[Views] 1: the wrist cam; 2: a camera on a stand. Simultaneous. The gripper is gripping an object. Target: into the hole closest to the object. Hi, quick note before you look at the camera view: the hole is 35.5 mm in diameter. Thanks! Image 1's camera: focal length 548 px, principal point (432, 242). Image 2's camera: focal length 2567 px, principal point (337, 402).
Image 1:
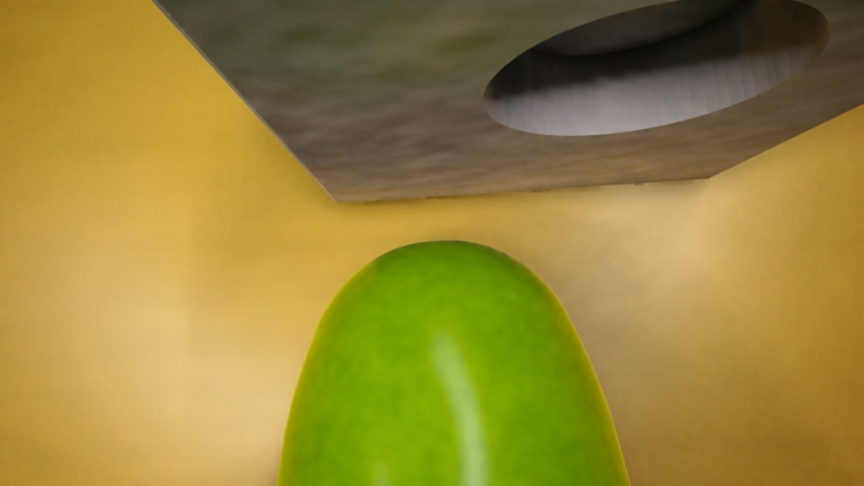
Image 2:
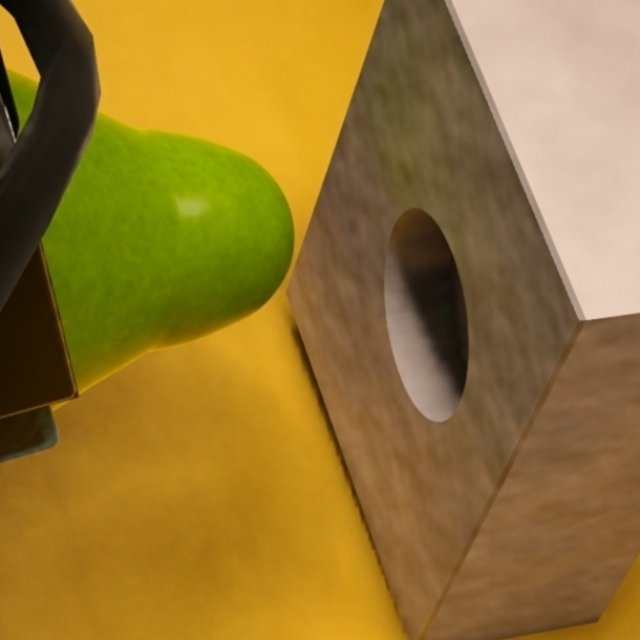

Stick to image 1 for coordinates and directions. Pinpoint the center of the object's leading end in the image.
(437, 247)

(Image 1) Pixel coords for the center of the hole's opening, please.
(638, 85)

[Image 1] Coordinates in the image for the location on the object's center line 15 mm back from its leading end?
(445, 375)

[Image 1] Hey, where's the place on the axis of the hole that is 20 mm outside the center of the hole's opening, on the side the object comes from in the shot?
(659, 259)

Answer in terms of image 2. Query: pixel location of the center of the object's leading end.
(283, 232)

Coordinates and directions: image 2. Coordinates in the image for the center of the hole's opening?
(424, 315)

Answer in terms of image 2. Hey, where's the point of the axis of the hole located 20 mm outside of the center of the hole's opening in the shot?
(311, 330)

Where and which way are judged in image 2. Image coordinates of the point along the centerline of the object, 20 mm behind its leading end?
(173, 238)

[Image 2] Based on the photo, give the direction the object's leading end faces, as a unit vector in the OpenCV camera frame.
[0.91, -0.08, 0.41]

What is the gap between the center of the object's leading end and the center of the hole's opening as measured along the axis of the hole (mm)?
16

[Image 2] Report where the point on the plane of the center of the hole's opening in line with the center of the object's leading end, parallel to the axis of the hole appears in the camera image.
(373, 221)

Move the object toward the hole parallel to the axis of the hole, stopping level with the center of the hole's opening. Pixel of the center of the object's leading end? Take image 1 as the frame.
(428, 116)

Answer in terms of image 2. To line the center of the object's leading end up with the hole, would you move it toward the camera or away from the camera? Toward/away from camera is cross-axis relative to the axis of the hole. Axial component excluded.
toward

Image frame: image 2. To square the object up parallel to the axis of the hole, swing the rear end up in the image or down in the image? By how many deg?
3.2 degrees down

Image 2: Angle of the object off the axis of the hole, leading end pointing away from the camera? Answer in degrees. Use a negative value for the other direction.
4.2

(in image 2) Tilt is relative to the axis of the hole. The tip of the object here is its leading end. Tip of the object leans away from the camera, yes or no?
Yes

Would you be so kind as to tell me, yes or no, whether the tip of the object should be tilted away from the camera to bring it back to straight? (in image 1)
No

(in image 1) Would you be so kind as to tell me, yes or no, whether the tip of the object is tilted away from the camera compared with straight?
Yes
